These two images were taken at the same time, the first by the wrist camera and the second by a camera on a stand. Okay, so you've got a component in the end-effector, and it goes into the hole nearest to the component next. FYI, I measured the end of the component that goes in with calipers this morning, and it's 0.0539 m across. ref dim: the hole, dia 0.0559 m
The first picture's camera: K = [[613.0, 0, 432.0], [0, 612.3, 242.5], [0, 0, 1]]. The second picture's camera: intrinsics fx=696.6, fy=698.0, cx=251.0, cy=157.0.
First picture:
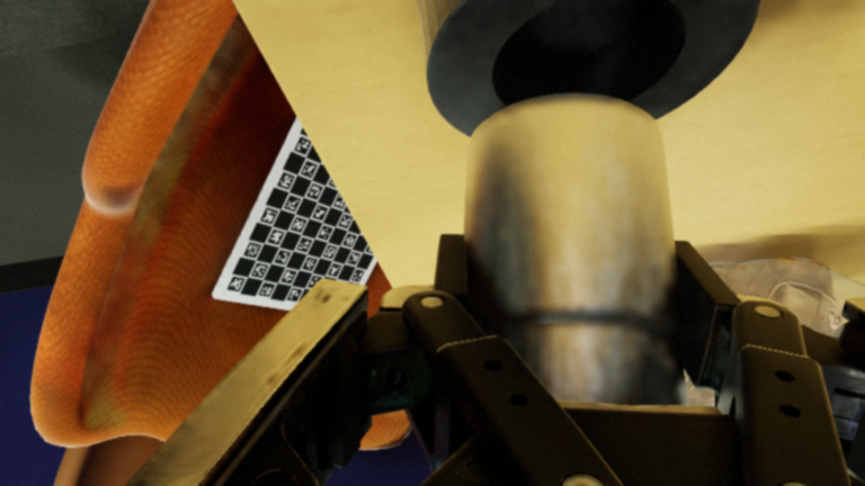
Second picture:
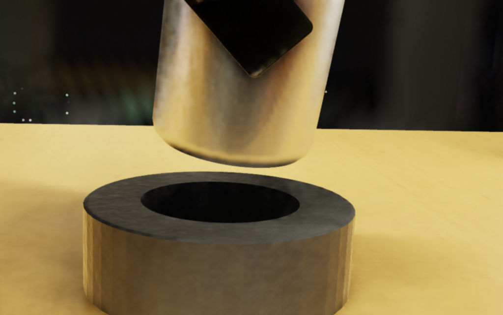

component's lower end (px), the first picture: [561, 135]
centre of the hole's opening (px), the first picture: [586, 63]
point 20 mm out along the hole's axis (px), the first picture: [601, 119]
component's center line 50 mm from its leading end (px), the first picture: [567, 309]
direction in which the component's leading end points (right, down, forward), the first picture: [0.03, -0.95, 0.30]
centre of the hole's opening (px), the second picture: [220, 200]
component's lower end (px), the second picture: [230, 143]
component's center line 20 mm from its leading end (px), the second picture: [240, 85]
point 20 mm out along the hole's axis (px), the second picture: [222, 144]
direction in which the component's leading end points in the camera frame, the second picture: [-0.16, 0.93, 0.32]
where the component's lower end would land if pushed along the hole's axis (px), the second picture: [228, 208]
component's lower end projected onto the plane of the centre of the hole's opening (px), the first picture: [546, 72]
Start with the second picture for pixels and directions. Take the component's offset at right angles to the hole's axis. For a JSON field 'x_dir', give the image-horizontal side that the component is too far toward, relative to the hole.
right
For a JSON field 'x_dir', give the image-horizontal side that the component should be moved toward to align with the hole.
left
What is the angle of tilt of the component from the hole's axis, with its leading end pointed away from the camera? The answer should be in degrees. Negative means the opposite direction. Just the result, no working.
8
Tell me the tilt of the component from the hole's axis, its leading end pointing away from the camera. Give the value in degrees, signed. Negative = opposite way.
8
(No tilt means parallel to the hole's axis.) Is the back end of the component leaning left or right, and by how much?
Right, 7°
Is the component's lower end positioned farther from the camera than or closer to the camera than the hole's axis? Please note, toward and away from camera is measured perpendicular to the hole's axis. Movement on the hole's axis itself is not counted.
closer
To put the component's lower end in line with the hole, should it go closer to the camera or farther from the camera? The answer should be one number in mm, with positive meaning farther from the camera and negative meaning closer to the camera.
11
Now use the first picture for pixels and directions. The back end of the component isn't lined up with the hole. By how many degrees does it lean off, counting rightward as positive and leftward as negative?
-10°
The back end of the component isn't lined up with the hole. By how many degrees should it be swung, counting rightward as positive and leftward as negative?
+10°
